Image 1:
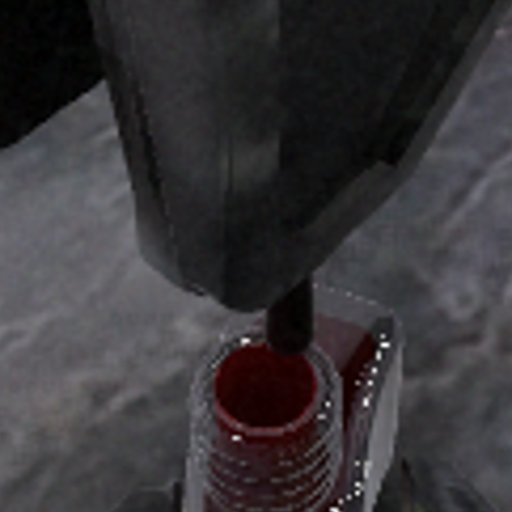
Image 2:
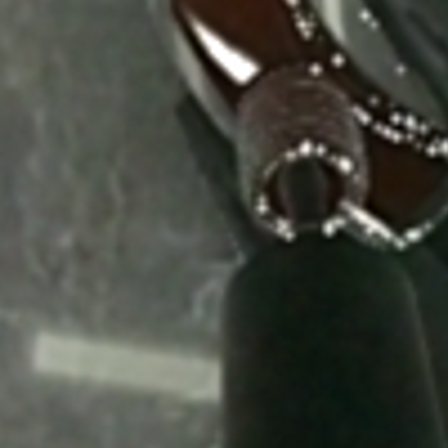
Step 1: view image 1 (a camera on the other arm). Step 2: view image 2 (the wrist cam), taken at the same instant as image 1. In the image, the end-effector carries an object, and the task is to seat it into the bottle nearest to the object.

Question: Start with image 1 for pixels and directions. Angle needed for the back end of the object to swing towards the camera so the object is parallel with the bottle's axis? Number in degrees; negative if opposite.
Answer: 2

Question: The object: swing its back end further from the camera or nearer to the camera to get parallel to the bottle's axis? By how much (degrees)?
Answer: nearer, 2 degrees

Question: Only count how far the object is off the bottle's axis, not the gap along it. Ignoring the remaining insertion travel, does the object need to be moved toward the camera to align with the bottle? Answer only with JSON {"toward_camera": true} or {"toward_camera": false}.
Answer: {"toward_camera": true}
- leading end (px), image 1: (288, 341)
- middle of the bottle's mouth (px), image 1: (265, 384)
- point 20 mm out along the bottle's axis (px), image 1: (247, 228)
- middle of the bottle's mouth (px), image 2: (304, 191)
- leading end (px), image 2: (301, 172)
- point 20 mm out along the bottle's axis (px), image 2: (310, 317)
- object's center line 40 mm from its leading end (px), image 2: (327, 426)
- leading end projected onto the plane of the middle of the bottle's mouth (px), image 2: (300, 162)
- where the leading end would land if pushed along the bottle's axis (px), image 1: (289, 354)

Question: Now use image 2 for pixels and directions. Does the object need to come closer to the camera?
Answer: No.

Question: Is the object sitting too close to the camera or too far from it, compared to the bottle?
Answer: Too close

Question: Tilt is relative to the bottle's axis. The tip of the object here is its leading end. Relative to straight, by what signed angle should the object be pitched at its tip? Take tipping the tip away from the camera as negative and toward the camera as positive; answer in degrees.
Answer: +4°

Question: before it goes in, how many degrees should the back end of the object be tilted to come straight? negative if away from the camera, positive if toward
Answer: -4°
